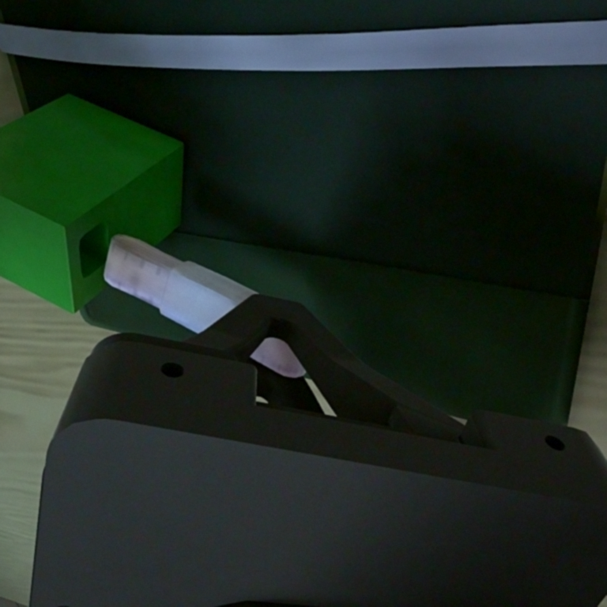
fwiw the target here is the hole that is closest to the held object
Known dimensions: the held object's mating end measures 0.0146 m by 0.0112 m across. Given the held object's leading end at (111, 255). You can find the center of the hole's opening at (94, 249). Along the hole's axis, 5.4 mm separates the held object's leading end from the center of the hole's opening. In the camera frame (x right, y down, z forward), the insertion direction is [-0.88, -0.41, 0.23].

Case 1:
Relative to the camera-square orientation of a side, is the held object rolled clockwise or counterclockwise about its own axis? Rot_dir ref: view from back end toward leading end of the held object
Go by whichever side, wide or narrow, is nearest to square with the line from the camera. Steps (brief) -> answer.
Across its leading end, its midline runs from (107, 275) to (115, 234)
Square to the camera, that would run from (100, 276) to (122, 234)
So it's rolled about 29° counterclockwise
=> Counterclockwise
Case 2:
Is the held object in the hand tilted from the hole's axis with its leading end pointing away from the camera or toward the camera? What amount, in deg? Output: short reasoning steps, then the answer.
If it were straight, the held object would be seen about 60° from end-on
It's seen about 63° from end-on
Its back end leans 63 - 60 = 3° away from the camera, so its leading end points toward the camera
=> Toward, 3 deg
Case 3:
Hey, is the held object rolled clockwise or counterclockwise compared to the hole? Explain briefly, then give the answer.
Across its leading end, its midline runs from (107, 275) to (115, 234)
Matched to the hole, that would run from (111, 272) to (111, 237)
So it's rolled about 19° clockwise
=> Clockwise
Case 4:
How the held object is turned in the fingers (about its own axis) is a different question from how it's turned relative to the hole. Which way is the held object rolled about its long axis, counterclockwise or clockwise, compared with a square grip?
Clockwise
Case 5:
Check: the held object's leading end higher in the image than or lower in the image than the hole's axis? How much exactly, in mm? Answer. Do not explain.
Higher, 0.6 mm
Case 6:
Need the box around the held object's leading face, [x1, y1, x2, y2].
[99, 231, 123, 279]
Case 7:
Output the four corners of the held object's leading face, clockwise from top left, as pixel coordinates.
(107, 237), (123, 231), (114, 272), (99, 279)
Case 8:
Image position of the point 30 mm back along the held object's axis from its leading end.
(203, 300)
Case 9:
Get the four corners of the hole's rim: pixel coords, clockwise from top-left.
(78, 239), (107, 217), (109, 259), (82, 281)
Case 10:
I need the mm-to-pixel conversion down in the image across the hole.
3.6
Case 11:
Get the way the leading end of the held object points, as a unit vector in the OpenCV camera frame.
[-0.89, -0.42, 0.19]
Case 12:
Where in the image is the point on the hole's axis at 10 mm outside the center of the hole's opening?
(123, 263)
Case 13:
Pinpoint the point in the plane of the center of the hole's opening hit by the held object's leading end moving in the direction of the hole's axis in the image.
(95, 247)
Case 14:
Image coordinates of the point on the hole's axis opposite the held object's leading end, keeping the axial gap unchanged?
(110, 257)
